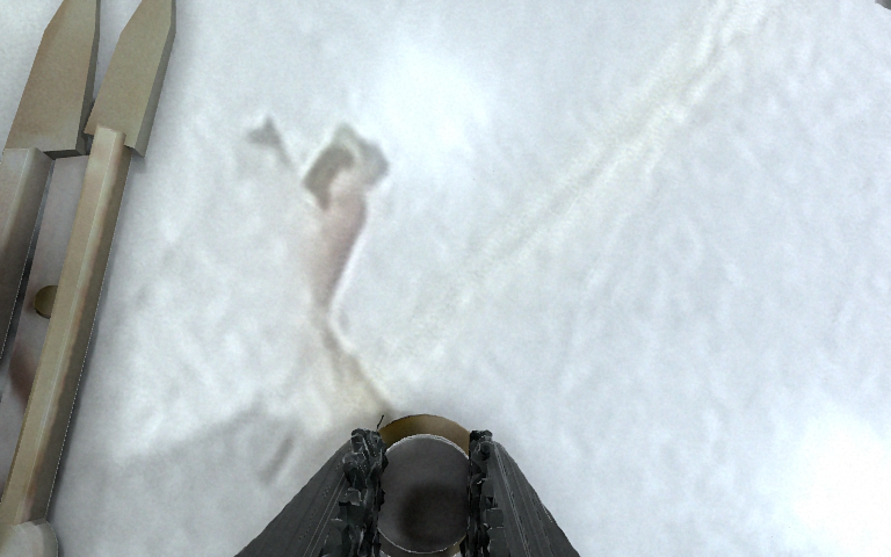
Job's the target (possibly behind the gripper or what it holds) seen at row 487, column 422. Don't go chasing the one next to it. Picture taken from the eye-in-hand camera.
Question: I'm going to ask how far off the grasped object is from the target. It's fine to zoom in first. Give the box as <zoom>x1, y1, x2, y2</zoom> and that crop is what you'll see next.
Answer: <zoom>250, 297, 510, 557</zoom>
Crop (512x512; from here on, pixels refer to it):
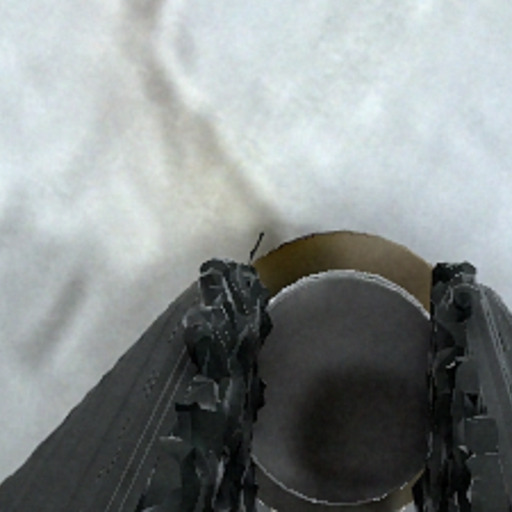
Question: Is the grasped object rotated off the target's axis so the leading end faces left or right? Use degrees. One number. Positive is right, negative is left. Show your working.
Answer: Leading end at (343, 379)
10 mm back along its center line: (340, 407)
If it were straight, that would be at (345, 391)
The difference has a component of 4.9 px left
At about 13.93 px/mm, that's 4.9 / 13.93 = 0.4 mm
Its tail end leans asin(0.4 / 10) = 2° that way, so its leading end points right
Final answer: 2
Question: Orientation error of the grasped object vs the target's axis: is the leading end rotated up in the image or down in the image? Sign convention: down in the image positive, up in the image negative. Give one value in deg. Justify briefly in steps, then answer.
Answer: Leading end at (343, 379)
10 mm back along its center line: (340, 407)
If it were straight, that would be at (345, 391)
The difference has a component of 16.6 px down in the image
At about 14.71 px/mm, that's 16.6 / 14.71 = 1.1 mm
Its tail end leans asin(1.1 / 10) = 6° that way, so its leading end points up in the image
Final answer: -6
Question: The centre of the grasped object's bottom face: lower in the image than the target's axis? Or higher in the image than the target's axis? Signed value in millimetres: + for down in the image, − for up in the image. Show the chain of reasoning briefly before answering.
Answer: Leading end at (343, 379), target at (340, 375)
Gap along the axis ≈ 5.4 mm
Pushed straight on, it lands at (342, 373)
Its miss has a component of 1.9 px up in the image
Scale that way ≈ 12.57 px/mm
Offset = 1.9 / 12.57 = 0.2 mm
Final answer: -0.2
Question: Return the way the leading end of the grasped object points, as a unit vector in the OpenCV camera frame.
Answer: [-0.01, 0.12, 0.99]
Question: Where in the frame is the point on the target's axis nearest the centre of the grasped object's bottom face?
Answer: (341, 381)
